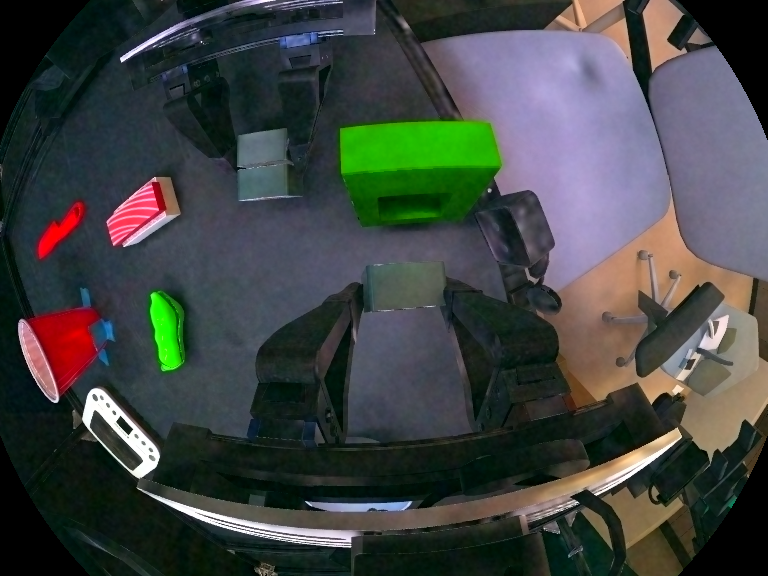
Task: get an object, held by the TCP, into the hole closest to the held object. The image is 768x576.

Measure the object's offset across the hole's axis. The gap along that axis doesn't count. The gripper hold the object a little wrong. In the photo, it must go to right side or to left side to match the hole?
Right side
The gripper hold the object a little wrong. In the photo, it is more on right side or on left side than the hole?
Left side
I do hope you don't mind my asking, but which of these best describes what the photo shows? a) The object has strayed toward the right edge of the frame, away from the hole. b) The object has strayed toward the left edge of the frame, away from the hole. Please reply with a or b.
b
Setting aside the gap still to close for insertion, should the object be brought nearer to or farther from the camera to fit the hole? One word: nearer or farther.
farther
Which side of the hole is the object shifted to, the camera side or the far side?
The camera side, 3.2 mm.
